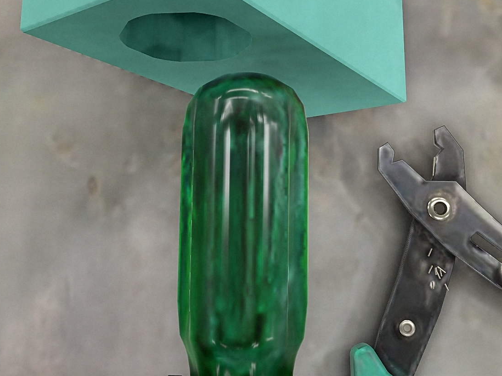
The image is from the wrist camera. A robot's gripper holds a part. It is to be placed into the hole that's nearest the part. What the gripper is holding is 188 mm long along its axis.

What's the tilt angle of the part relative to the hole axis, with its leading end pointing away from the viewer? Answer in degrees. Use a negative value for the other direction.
-1
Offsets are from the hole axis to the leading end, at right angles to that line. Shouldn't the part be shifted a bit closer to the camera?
Yes
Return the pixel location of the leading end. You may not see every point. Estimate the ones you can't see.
(246, 78)
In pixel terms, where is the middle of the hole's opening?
(186, 39)
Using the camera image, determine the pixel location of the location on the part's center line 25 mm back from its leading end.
(244, 206)
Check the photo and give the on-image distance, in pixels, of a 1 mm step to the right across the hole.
5.2
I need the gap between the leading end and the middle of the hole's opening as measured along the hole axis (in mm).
7.0 mm
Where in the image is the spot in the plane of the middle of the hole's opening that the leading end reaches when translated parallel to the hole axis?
(246, 43)
